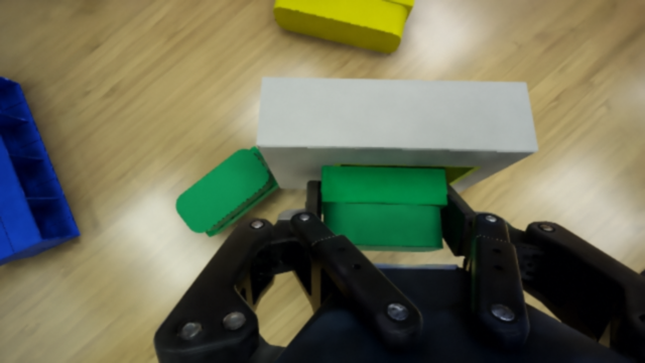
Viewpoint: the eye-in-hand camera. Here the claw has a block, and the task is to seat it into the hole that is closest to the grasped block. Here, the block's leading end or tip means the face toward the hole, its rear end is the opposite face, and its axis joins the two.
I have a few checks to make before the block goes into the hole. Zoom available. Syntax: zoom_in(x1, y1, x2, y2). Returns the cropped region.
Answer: zoom_in(250, 40, 570, 360)
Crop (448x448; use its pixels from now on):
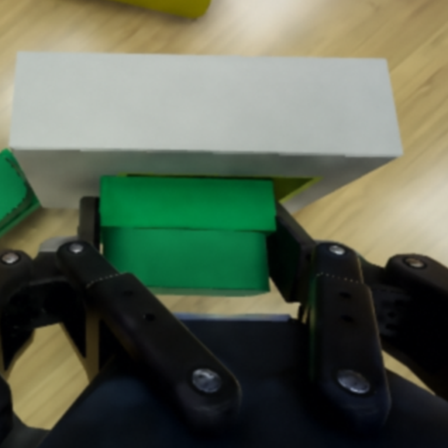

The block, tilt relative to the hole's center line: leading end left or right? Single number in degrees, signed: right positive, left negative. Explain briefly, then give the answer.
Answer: Leading end at (178, 191)
30 mm back along its center line: (181, 267)
If it were straight, that would be at (181, 267)
The difference has a component of 0.5 px right
At about 2.7 px/mm, that's 0.5 / 2.7 = 0.2 mm
Its rear end leans asin(0.2 / 30) = 0° that way
Final answer: 0

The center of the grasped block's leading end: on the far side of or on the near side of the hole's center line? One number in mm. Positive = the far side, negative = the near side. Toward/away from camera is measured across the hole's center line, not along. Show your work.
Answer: Leading end at (178, 191), hole at (208, 190)
Gap along the axis ≈ 0.8 mm
Pushed straight in, it lands at (178, 189)
Its miss has a component of 1.9 px to the near side
Scale that way ≈ 0.71 px/mm
Offset = 1.9 / 0.71 = 2.7 mm
Final answer: -2.7

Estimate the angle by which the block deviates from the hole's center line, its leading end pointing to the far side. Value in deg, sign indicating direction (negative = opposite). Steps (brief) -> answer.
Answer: If it were straight, the block would be seen about 74° from end-on
It's seen about 71° from end-on
Its rear end leans 74 - 71 = 3° to the near side, so its leading end points to the far side
Final answer: 3

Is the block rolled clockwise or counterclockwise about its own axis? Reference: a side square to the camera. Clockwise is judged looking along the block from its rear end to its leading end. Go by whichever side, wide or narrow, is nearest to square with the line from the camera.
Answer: Clockwise

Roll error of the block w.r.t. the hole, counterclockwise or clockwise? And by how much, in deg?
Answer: 0°

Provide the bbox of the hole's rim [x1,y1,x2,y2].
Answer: [121, 174, 314, 203]

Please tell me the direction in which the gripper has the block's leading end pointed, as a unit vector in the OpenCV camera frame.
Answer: [0.03, -0.95, 0.31]

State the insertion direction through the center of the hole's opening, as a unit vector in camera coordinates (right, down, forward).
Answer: [0.02, -0.96, 0.27]
